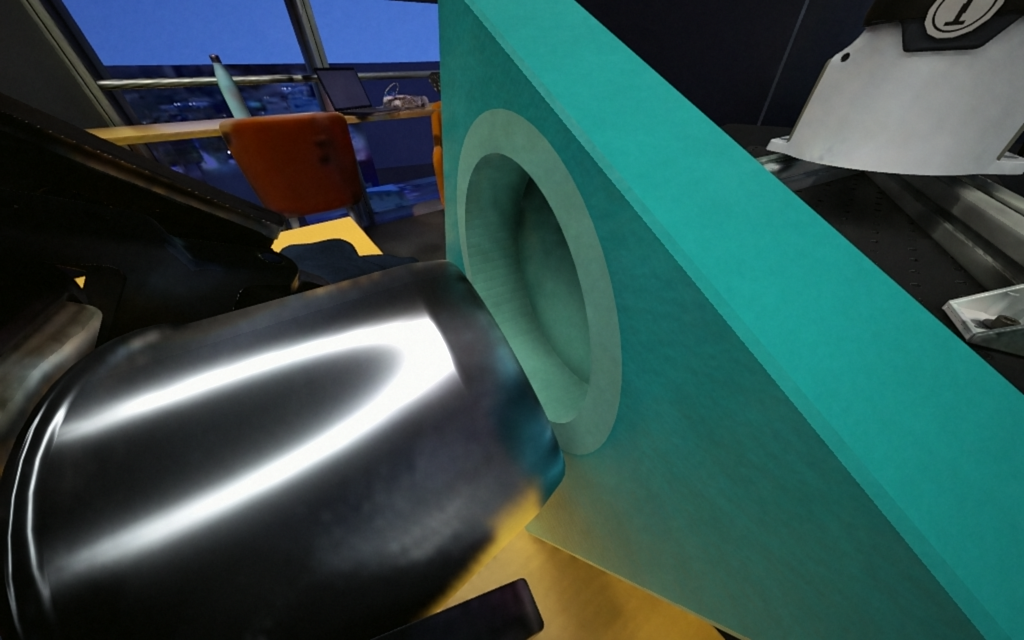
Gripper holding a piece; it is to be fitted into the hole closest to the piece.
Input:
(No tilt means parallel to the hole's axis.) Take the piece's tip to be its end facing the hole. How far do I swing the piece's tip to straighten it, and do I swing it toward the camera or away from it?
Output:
9°, away from the camera
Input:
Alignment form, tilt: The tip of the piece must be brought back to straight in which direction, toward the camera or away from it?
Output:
The tip must be brought back 9° away from the camera.
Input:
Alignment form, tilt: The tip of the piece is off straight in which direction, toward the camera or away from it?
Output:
The tip is off straight by 9° toward the camera.
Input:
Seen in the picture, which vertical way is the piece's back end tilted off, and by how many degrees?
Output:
Down, 10°
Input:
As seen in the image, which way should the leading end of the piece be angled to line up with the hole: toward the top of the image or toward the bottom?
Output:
bottom
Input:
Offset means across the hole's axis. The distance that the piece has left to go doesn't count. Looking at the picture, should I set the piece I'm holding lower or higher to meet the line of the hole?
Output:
higher
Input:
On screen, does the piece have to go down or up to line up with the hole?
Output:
Up
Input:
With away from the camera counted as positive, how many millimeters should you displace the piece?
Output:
1.4 mm
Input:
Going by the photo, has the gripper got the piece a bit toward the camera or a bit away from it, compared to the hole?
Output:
A bit toward the camera, 1.4 mm.
